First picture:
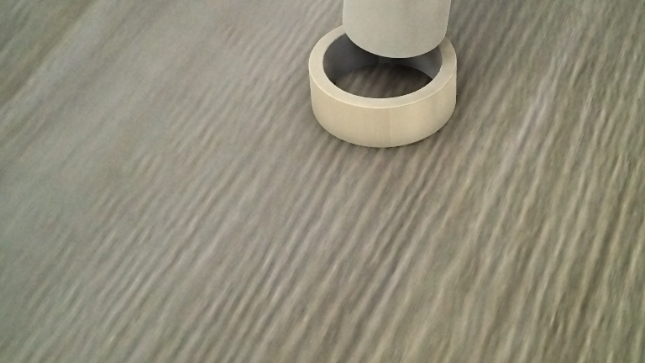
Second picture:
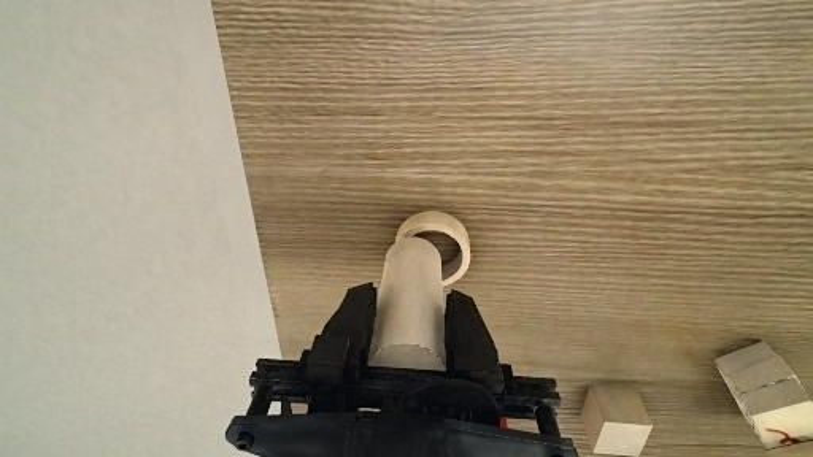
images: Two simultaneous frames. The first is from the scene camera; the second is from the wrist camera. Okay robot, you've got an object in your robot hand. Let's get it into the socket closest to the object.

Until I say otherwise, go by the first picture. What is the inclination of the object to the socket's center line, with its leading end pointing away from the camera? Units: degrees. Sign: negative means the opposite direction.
+4

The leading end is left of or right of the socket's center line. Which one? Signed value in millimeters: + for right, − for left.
+3.7

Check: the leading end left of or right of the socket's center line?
right

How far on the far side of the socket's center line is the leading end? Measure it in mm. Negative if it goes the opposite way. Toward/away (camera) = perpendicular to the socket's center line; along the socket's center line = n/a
+8.9

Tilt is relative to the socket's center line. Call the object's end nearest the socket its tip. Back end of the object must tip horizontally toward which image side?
Left

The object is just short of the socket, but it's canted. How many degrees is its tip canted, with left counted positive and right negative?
+6°

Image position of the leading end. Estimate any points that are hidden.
x=394, y=23

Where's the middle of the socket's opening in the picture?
x=382, y=59

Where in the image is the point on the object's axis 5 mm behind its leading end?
x=396, y=9

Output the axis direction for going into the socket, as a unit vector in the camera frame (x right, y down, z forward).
[0.06, 0.72, 0.69]

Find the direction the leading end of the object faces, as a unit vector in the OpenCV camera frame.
[-0.04, 0.67, 0.74]

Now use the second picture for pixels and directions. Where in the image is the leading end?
x=413, y=262

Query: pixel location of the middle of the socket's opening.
x=431, y=257

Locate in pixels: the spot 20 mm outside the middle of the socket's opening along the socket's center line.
x=431, y=279

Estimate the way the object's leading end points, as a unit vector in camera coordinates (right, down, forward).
[0.04, -0.38, 0.92]

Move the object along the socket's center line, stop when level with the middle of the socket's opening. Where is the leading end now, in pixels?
x=413, y=256

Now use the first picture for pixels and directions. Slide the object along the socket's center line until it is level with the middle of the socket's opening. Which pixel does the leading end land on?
x=394, y=39

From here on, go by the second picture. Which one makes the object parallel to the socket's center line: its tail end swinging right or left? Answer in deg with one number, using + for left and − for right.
+1

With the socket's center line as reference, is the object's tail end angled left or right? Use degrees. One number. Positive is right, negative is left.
+1
